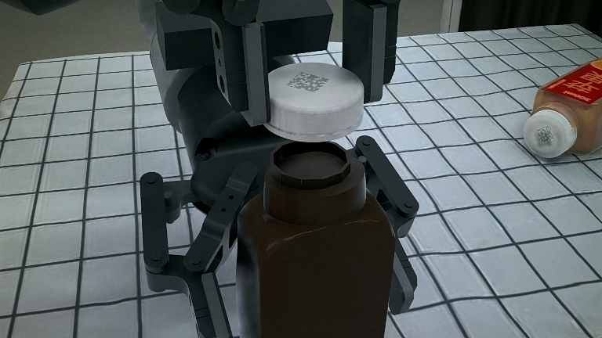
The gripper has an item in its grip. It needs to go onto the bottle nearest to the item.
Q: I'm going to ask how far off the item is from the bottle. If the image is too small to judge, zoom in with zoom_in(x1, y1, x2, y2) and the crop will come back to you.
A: zoom_in(170, 40, 380, 250)
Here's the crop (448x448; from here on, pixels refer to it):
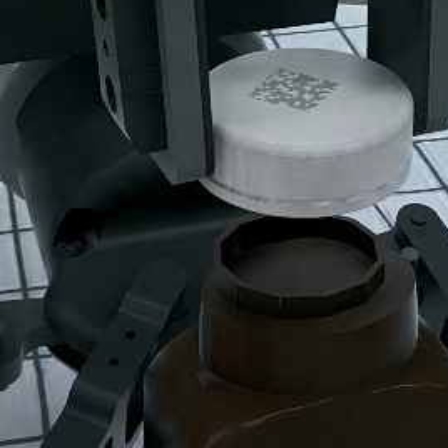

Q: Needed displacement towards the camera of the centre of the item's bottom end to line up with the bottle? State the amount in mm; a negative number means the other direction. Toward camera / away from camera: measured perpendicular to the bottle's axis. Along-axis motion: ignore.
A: -7

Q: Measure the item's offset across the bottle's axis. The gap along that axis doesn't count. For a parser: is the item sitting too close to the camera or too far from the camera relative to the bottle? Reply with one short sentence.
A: It is too close to the camera.

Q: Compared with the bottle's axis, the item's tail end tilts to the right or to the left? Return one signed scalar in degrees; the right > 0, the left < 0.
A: +1

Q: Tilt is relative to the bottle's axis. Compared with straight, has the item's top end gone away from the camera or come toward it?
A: Toward

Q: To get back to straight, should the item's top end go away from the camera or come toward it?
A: Away

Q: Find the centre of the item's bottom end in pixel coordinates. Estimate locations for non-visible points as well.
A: [301, 158]

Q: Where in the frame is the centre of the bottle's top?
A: [298, 250]

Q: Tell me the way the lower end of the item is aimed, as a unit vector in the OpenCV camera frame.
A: [-0.01, 0.81, 0.58]

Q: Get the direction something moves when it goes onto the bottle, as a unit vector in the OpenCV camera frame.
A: [0.00, 0.85, 0.53]

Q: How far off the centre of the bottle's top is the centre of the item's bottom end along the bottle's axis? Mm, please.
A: 23 mm

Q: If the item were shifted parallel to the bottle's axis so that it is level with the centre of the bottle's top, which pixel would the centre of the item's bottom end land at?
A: [300, 270]

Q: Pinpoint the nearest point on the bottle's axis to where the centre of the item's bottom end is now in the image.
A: [298, 140]
